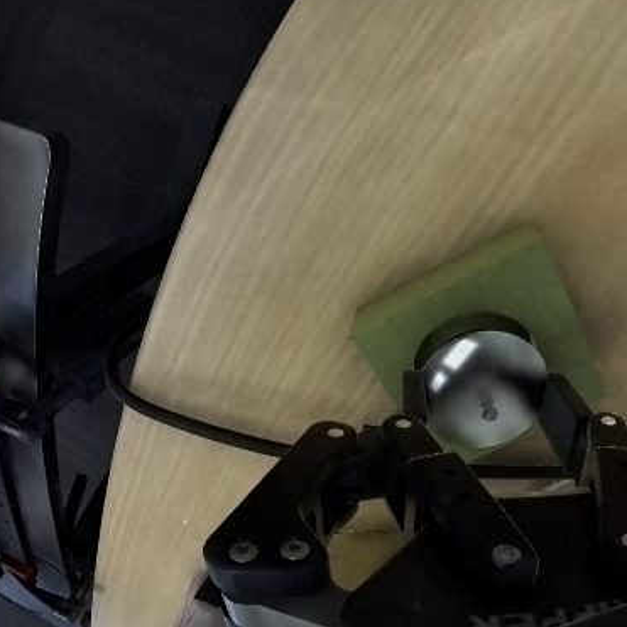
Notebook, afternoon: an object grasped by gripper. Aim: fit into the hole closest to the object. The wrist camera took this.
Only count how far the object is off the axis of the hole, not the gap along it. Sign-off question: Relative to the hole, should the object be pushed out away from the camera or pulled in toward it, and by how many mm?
Out away from the camera, 5 mm
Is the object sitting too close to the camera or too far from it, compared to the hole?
Too close
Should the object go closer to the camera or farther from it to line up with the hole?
Farther
